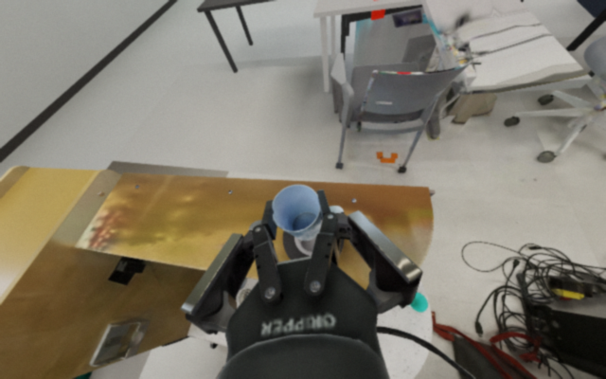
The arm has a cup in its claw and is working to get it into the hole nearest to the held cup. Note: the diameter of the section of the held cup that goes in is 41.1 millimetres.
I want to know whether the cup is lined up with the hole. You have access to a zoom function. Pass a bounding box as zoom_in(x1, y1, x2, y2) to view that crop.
zoom_in(250, 170, 350, 270)
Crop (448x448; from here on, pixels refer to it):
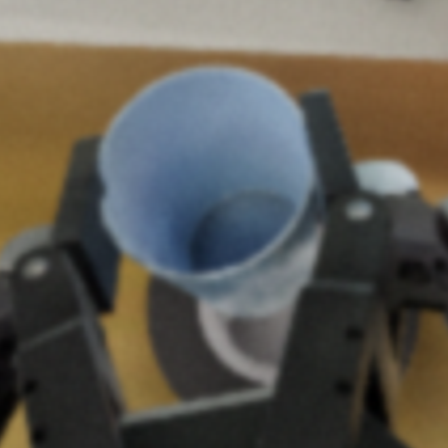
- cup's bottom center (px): (252, 251)
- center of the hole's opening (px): (279, 296)
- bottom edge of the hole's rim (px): (281, 366)
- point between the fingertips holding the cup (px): (208, 146)
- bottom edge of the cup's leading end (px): (252, 319)
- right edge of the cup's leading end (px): (318, 247)
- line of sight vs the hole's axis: 14°
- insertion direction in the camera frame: [0.16, 0.45, 0.88]
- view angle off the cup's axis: 19°
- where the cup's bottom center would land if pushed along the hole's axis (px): (265, 275)
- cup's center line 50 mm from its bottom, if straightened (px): (220, 192)

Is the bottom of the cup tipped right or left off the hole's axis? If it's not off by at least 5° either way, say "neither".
neither

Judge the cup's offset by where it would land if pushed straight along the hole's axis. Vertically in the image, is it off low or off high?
High

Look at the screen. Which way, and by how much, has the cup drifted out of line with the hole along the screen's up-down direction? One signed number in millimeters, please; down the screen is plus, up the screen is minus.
-7 mm
